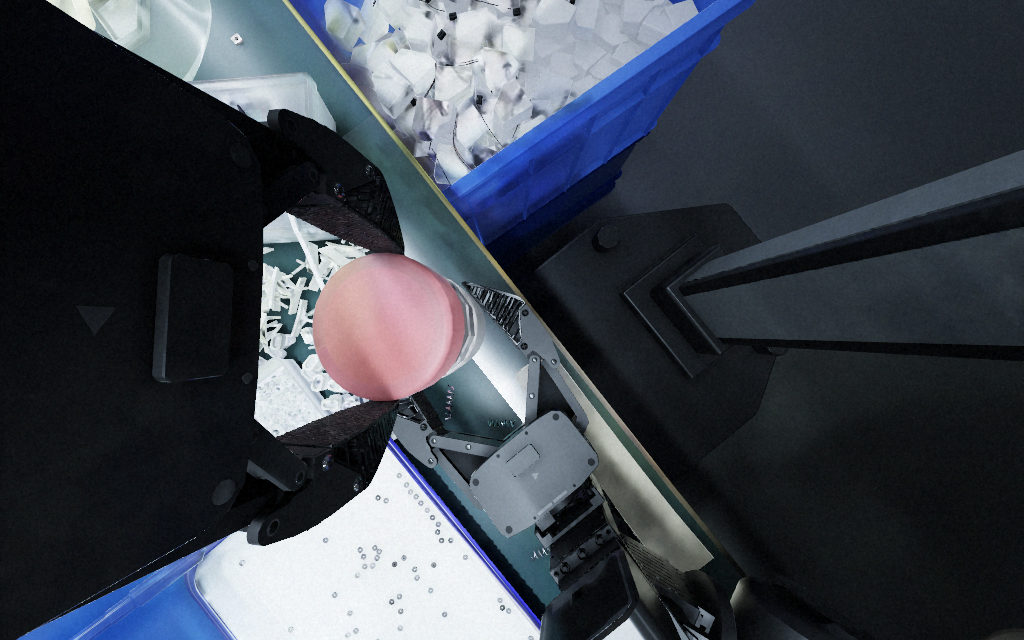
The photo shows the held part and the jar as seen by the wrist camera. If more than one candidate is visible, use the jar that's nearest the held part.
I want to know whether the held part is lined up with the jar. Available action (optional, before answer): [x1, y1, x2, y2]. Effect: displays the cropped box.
[320, 220, 550, 450]
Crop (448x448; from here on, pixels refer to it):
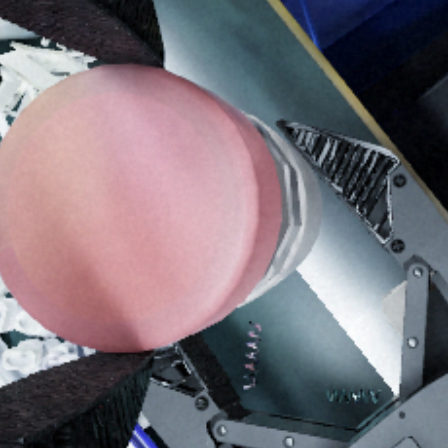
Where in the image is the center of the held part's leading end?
(158, 208)
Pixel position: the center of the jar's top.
(181, 207)
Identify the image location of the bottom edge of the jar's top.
(174, 320)
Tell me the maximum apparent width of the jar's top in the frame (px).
226 px
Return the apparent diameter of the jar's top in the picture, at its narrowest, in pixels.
220 px
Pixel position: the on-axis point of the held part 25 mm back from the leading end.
(116, 207)
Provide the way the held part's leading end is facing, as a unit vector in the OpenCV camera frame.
[0.13, 0.03, 0.99]
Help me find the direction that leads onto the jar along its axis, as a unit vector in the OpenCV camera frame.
[-0.01, 0.04, 1.00]
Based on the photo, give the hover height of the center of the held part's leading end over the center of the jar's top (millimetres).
7 mm
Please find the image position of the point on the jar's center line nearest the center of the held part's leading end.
(175, 207)
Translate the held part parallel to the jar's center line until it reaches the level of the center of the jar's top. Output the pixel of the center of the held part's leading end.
(165, 208)
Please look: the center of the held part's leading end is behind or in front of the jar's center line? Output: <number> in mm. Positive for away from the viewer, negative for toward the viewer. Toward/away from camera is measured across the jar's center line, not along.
5
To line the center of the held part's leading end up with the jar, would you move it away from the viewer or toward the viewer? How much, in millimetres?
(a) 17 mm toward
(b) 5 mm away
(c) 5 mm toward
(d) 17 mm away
c
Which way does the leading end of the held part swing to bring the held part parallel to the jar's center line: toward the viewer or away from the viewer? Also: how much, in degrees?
Away, 8 deg
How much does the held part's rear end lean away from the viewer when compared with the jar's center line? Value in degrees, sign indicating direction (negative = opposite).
8
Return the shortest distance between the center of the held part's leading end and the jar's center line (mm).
5 mm
